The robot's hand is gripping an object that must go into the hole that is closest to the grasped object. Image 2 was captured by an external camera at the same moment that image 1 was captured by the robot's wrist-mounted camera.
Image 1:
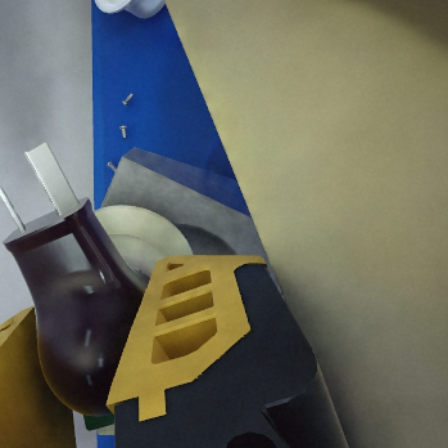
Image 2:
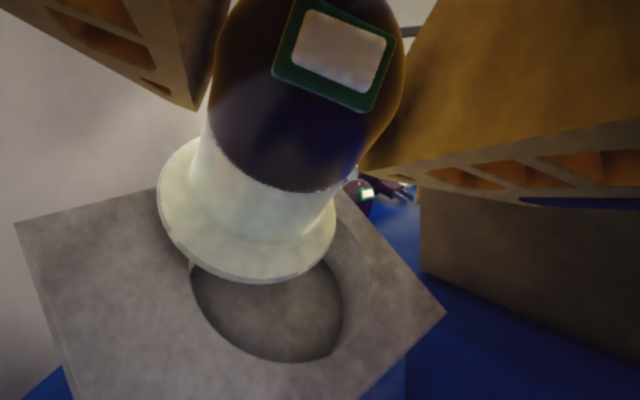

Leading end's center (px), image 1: (124, 271)
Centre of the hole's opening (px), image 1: (176, 290)
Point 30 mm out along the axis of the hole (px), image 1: (167, 336)
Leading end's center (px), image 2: (254, 200)
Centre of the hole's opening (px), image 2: (288, 263)
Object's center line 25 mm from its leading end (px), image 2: (282, 139)
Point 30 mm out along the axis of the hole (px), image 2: (328, 191)
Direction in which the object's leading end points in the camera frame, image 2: [-0.39, 0.55, 0.74]
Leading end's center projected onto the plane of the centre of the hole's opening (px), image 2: (250, 210)
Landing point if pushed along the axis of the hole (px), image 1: (127, 266)
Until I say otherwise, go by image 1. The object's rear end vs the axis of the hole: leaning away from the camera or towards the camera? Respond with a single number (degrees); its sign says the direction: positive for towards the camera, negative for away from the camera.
-1
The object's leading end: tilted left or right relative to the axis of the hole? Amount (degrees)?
5° left
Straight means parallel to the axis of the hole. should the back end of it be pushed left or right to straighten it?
left
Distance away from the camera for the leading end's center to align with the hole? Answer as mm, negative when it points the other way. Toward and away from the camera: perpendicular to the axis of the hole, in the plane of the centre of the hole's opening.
2.4
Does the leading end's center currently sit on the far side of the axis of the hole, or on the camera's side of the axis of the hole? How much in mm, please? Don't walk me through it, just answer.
2.4 mm to the camera's side
